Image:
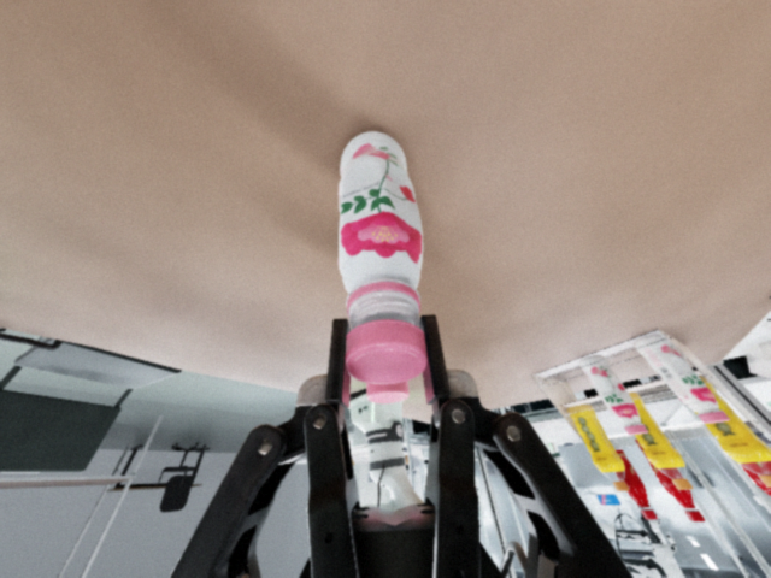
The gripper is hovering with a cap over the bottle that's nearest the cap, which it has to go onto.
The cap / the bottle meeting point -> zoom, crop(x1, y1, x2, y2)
crop(300, 270, 430, 400)
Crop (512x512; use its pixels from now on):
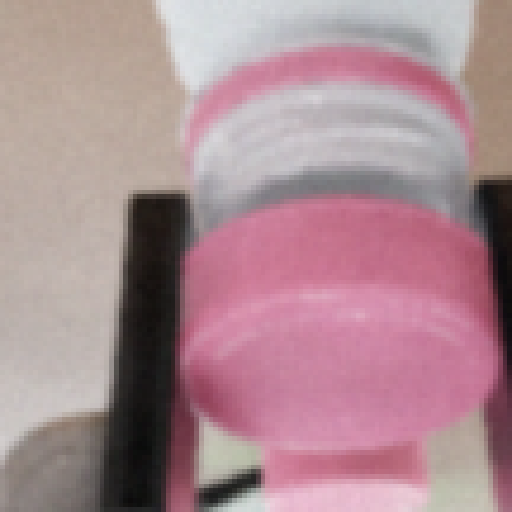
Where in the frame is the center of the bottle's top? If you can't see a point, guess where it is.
(335, 235)
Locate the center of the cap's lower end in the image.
(336, 295)
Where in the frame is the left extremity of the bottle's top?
(204, 244)
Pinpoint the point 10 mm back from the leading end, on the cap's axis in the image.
(340, 369)
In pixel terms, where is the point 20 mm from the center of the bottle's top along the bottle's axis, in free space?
(346, 383)
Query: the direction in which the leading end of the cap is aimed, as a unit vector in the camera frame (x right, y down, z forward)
[-0.04, -0.70, 0.71]
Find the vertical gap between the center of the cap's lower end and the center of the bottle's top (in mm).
9
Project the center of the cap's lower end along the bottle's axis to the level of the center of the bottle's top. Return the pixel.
(332, 233)
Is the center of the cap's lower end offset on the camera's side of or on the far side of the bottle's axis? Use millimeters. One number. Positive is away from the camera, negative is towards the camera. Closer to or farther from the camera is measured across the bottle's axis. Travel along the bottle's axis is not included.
0
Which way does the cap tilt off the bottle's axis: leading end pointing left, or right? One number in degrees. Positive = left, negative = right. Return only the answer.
-1
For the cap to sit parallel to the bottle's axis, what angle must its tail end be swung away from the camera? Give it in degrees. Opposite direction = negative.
+6
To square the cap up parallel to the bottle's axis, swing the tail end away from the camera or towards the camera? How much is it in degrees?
6° away
